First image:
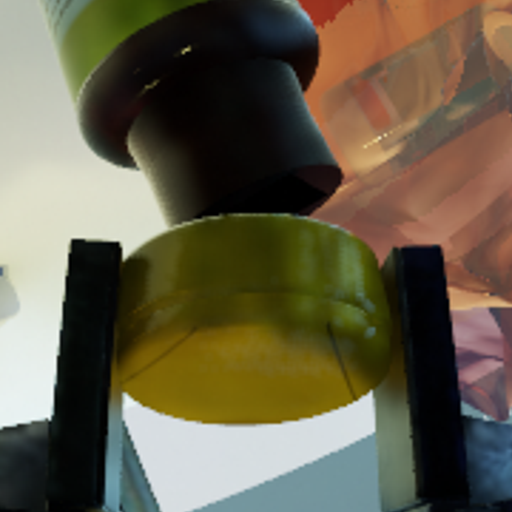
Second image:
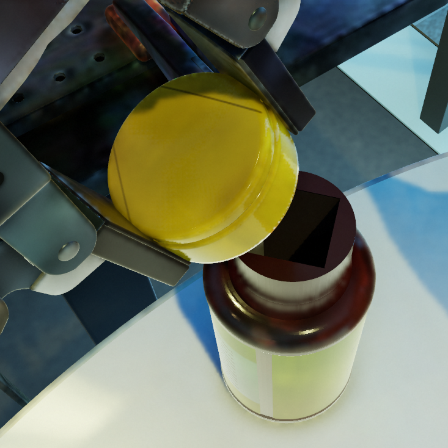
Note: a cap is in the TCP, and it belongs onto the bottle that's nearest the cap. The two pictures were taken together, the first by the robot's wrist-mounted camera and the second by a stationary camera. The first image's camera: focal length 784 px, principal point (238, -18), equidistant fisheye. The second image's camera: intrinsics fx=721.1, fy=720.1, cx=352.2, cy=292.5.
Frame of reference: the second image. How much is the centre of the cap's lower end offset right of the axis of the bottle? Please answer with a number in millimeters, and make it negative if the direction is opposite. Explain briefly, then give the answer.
Leading end at (219, 182), bottle at (292, 224)
Gap along the axis ≈ 15.3 mm
Pushed straight on, it lands at (224, 216)
Its miss has a component of 67.7 px left
Scale that way ≈ 3.98 px/mm
Offset = 67.7 / 3.98 = 17.0 mm
So: -17.0
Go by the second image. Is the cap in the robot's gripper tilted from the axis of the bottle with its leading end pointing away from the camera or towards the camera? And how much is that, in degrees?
Away, 6°
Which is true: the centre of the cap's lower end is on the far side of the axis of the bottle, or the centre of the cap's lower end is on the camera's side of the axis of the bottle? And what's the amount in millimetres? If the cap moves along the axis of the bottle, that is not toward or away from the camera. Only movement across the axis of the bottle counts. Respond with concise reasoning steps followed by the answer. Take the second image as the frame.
The second image: leading end at (219, 182), bottle at (292, 224)
The first image: leading end at (248, 287), bottle at (260, 214)
Let g be the gap along the axis, d the offset away from the second image's camera, and s the offset to the right in the second image
s ≈ -17.0 mm
In the second image it looks 9.0 mm out along the axis: 0.51 g + 0.86 d + 0.08 s = 9.0
In the first image it looks 9.5 mm out along the axis: 0.95 g - 0.17 d + 0.26 s = 9.5
Solving: g = 15.2 mm, d = 3.0 mm
So: Far side, 3.0 mm
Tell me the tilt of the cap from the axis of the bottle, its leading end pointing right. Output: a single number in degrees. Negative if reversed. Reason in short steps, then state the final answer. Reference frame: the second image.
Leading end at (219, 182)
10 mm back along its center line: (197, 163)
If it were straight, that would be at (216, 157)
The difference has a component of 19.4 px left
At about 4.6 px/mm, that's 19.4 / 4.6 = 4.2 mm
Its back end leans asin(4.2 / 10) = 25° that way, so its leading end points right
So: +25
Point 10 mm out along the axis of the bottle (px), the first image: (283, 262)
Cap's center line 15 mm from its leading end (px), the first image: (253, 376)
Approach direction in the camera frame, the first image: [-0.39, -0.73, 0.56]
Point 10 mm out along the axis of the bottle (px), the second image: (293, 203)
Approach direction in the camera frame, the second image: [-0.09, 0.42, 0.90]
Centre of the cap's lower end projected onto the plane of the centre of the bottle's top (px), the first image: (210, 203)
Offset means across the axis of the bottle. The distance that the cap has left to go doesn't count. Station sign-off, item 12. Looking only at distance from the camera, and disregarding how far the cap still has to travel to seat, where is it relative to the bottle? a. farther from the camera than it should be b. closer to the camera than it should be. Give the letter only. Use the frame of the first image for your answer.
b
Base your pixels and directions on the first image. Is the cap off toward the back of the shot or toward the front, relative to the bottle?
Toward the front
